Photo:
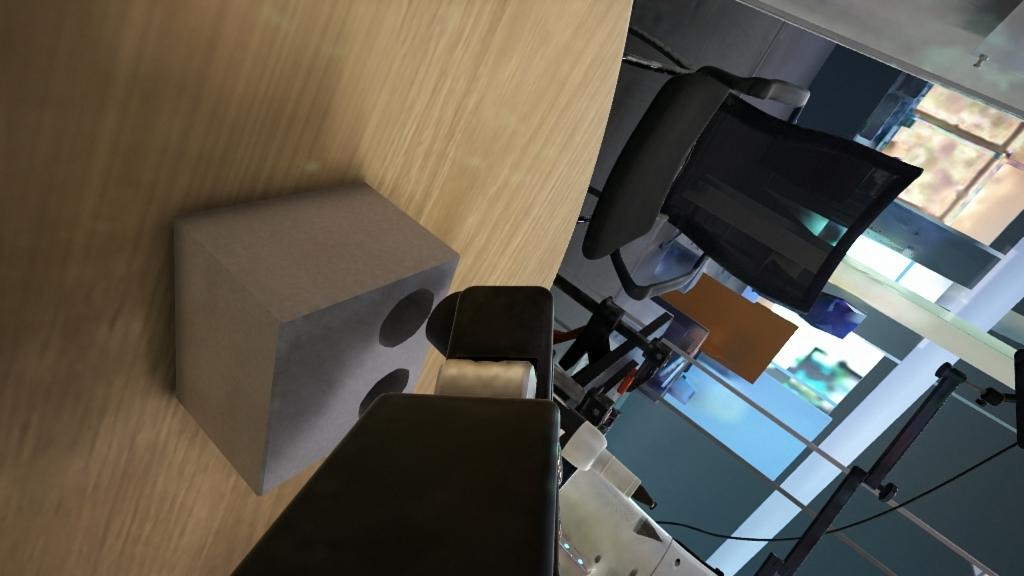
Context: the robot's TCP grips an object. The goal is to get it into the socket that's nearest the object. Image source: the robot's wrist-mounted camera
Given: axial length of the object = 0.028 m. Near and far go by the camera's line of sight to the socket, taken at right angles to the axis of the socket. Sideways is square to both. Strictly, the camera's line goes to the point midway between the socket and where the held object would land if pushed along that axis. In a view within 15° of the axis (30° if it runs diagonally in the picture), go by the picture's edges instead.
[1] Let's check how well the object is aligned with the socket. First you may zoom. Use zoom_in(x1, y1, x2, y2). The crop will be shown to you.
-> zoom_in(340, 200, 540, 400)
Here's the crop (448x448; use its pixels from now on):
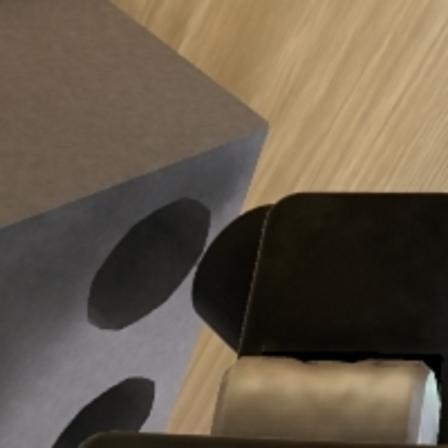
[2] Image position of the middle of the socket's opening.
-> (150, 265)
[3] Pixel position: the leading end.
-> (246, 263)
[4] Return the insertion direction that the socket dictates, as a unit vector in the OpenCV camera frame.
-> [-0.75, -0.56, 0.35]
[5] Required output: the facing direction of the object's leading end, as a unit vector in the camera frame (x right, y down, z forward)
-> [-0.70, -0.49, 0.52]
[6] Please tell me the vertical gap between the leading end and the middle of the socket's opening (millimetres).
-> 9.5 mm
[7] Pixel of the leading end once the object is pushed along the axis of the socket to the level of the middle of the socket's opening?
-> (189, 216)
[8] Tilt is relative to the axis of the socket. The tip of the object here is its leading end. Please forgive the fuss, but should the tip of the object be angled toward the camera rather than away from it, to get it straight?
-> Yes
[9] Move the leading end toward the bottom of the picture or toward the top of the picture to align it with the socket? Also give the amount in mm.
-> Down, 7.2 mm
